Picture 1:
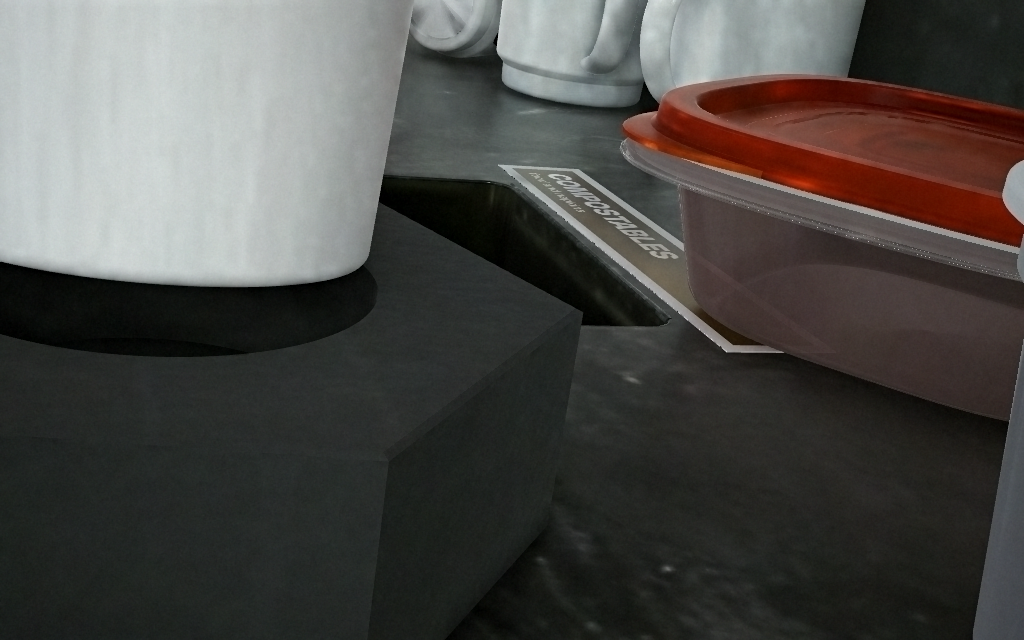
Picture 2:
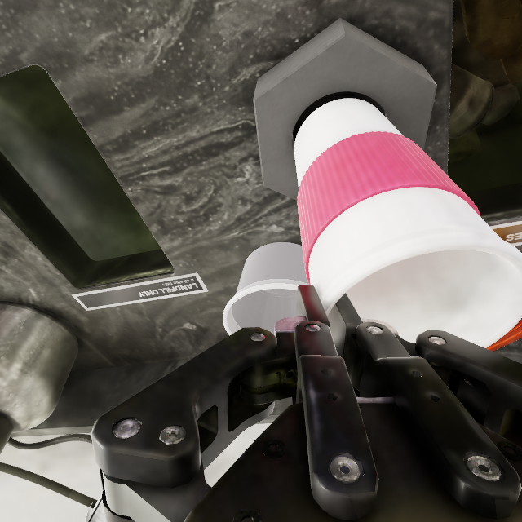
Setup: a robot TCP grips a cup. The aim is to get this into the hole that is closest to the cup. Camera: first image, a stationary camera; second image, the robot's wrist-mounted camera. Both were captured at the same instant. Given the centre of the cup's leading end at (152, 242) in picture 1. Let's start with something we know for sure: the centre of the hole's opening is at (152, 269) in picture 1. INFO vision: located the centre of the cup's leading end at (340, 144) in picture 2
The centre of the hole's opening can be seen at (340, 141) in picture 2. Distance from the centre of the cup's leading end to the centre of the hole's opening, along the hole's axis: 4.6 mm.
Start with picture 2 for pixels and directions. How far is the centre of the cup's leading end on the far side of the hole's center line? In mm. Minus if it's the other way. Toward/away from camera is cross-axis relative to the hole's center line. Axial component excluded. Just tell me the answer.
-0.3

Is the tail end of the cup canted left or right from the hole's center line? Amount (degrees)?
right, 8°

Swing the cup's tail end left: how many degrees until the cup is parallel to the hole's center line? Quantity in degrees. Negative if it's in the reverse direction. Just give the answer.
+8
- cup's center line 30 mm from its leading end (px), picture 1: (167, 49)
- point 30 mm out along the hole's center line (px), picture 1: (162, 81)
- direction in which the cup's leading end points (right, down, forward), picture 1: [-0.13, 0.97, 0.20]
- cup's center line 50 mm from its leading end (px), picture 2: (356, 181)
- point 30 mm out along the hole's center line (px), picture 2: (343, 162)
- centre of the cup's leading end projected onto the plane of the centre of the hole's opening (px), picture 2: (339, 141)
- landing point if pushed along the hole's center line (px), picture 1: (151, 270)

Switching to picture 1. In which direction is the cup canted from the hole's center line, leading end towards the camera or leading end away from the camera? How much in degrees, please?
towards, 8°
